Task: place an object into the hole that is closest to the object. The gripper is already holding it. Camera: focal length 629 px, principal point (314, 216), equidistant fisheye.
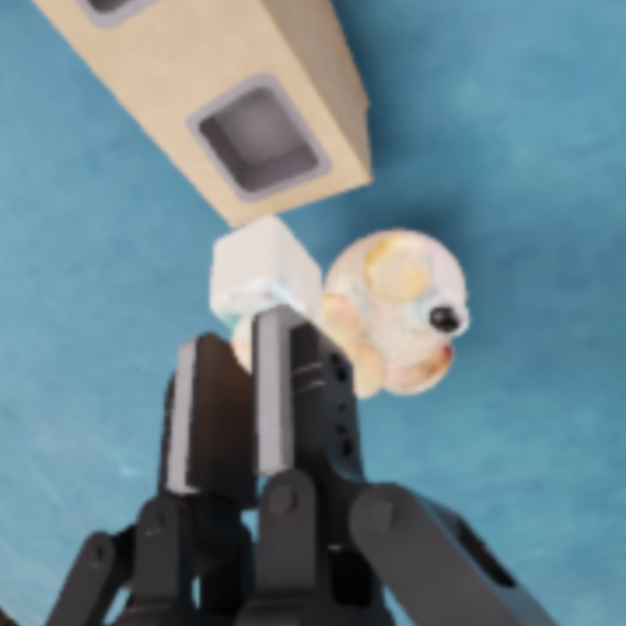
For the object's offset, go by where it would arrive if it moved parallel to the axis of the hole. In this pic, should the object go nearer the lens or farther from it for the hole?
Nearer
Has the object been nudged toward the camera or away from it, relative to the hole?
Away from it
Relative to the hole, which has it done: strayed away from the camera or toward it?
away
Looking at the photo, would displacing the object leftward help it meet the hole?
Yes
